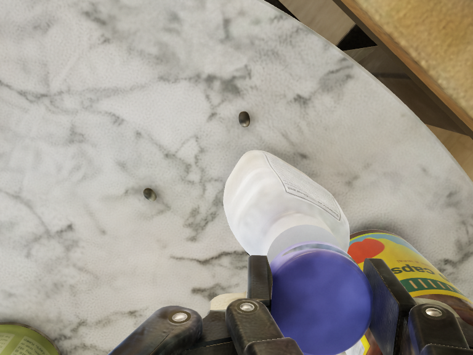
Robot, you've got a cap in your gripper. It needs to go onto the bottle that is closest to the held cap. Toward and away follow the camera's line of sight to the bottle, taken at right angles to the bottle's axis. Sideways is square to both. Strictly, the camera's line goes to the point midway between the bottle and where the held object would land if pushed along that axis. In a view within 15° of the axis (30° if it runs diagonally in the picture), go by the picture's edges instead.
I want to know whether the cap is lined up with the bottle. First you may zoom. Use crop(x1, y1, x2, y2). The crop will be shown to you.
crop(210, 135, 430, 355)
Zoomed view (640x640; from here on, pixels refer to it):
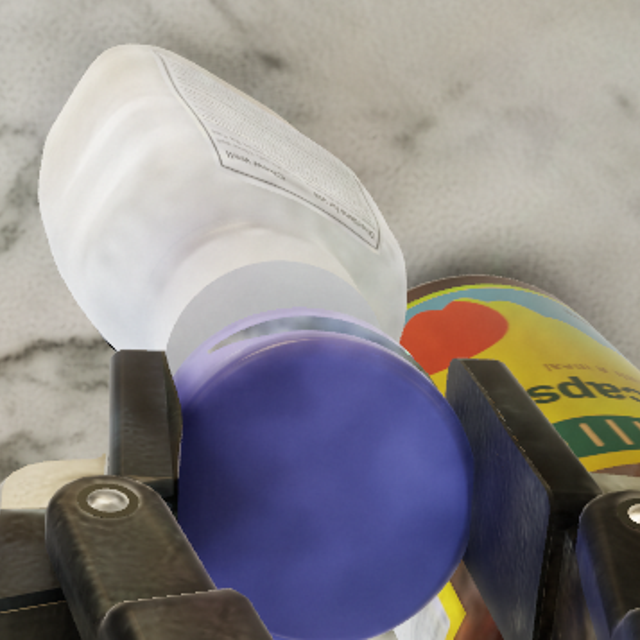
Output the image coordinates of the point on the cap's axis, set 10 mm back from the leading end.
(312, 484)
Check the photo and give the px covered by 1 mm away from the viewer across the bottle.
5.9
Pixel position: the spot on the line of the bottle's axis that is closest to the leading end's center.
(318, 467)
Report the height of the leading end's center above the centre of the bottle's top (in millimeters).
31.1
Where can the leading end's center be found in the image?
(299, 453)
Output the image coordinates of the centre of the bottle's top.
(275, 367)
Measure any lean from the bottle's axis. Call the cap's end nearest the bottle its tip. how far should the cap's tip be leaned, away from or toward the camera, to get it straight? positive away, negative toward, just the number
-7°
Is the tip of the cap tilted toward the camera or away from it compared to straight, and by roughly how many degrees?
Away from the camera, 7°
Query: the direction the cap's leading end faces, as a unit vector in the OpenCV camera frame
[0.01, -0.12, 0.99]
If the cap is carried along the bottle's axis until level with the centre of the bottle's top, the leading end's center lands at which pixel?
(259, 355)
